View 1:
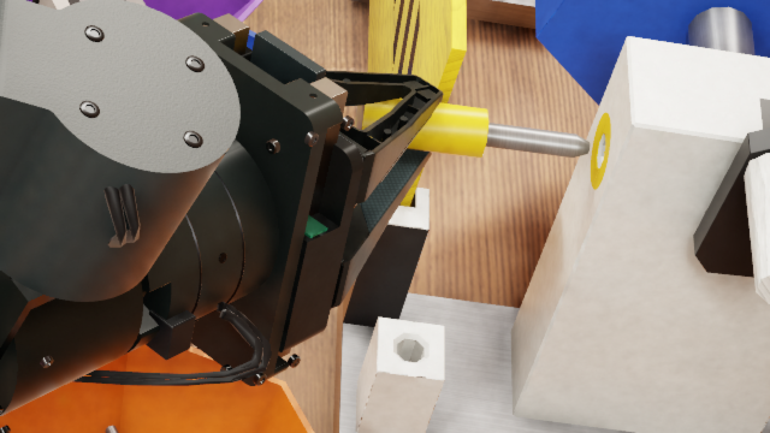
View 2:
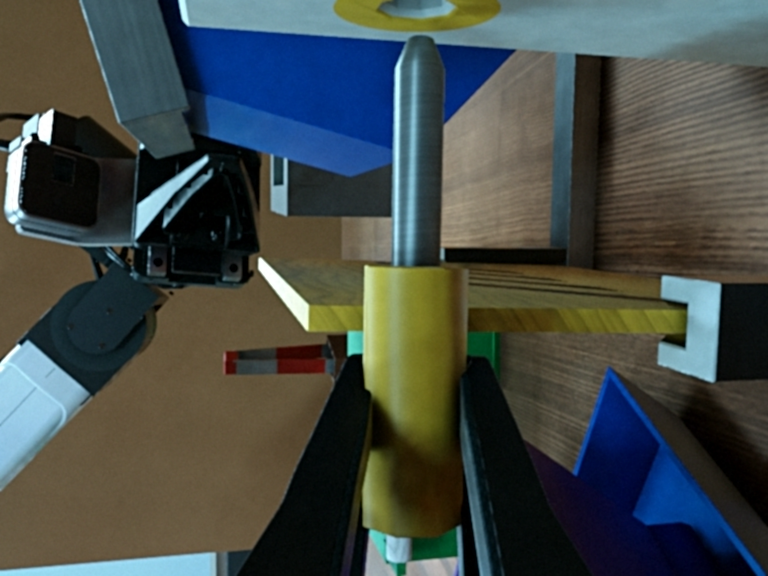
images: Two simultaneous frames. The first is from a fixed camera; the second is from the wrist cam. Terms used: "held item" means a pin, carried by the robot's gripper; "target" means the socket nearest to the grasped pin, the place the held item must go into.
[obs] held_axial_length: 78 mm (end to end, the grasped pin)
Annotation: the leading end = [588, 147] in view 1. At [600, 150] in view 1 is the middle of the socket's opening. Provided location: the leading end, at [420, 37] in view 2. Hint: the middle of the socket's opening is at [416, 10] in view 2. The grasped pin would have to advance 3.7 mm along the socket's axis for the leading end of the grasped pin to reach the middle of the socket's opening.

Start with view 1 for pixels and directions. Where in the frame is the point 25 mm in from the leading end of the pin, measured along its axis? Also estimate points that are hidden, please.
[515, 138]
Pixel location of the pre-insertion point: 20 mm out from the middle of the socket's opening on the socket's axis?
[542, 142]
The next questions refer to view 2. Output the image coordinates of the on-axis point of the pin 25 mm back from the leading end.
[417, 196]
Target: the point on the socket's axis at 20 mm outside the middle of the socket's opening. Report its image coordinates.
[414, 140]
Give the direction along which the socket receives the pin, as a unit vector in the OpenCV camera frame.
[0.01, -1.00, -0.09]
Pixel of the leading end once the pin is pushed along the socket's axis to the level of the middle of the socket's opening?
[421, 14]
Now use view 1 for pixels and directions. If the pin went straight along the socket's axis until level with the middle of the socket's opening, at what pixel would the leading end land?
[599, 149]
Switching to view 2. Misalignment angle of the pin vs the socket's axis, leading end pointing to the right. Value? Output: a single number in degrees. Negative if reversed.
+0.3
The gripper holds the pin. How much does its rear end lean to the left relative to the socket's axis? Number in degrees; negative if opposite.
+0.3
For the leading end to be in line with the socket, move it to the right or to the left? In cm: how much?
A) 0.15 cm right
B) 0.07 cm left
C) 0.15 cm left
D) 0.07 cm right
B
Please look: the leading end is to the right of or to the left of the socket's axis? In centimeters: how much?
0.07 cm right
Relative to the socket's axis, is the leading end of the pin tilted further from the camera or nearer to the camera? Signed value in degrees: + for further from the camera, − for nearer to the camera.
+1.7
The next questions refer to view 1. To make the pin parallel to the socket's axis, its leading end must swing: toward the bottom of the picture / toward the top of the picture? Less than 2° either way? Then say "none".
none
